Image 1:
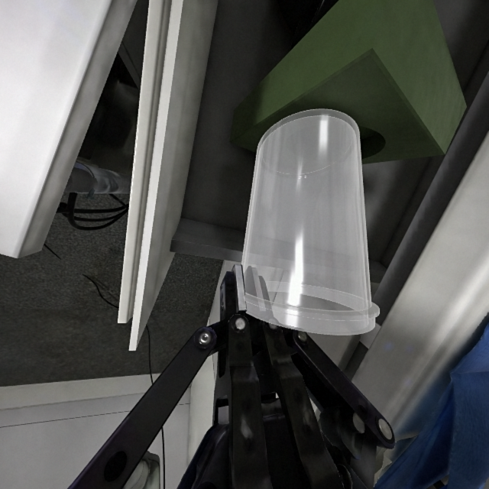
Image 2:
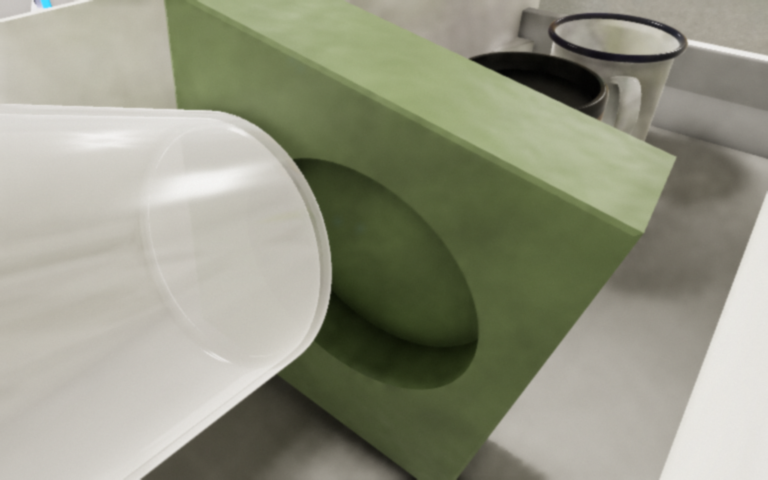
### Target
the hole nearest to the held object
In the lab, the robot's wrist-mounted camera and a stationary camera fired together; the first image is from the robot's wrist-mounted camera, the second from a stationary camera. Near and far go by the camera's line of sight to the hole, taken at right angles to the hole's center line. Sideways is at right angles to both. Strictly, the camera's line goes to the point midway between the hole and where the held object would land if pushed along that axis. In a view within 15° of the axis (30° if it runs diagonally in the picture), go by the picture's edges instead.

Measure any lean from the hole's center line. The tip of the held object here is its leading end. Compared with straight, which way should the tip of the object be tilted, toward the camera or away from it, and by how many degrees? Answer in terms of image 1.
Toward the camera, 16°

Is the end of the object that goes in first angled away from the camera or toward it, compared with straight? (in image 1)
away

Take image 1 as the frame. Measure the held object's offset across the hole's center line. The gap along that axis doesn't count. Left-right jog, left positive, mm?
-22.0 mm

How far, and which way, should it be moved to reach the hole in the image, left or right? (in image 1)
22.0 mm right

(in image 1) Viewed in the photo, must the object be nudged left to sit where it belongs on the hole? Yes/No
No

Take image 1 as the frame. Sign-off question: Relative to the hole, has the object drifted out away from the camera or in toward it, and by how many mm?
In toward the camera, 28.5 mm

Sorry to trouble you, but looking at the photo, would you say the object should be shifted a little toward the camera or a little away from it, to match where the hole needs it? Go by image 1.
away

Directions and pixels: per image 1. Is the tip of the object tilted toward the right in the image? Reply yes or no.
no

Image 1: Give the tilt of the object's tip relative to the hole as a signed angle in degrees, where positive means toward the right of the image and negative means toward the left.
-12°
